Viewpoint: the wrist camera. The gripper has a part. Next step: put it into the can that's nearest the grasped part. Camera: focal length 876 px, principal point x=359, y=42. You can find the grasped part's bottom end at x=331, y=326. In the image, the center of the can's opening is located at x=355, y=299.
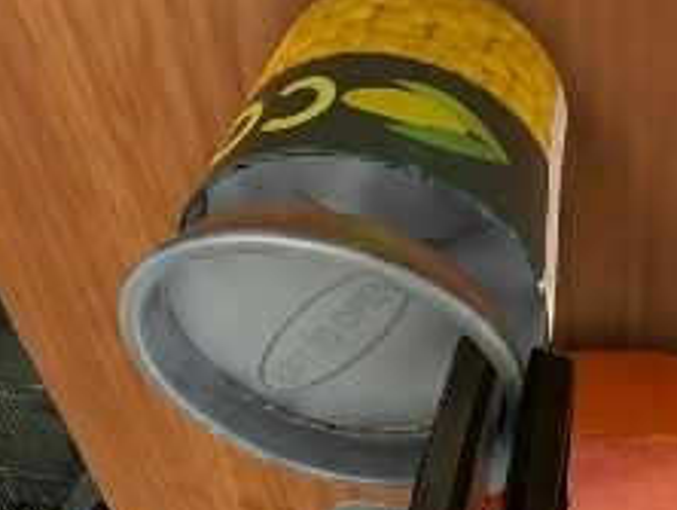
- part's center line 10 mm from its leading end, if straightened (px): x=314, y=378
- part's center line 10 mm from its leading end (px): x=314, y=381
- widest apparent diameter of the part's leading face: 371 px
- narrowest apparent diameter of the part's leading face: 201 px
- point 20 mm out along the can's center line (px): x=323, y=402
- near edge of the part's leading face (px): x=364, y=215
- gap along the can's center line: 5.9 mm
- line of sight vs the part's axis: 59 deg
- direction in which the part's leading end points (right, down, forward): [0.23, -0.62, 0.75]

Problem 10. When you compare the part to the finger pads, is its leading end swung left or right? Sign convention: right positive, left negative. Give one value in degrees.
-4

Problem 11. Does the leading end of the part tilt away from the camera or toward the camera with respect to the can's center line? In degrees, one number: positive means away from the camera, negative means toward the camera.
-6

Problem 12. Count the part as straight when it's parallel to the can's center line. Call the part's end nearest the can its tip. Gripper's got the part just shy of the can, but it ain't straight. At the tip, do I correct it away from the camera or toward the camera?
Away

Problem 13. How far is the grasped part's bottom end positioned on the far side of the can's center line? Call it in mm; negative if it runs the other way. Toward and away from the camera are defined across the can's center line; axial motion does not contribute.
1.1
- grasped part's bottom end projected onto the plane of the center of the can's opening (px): x=340, y=298
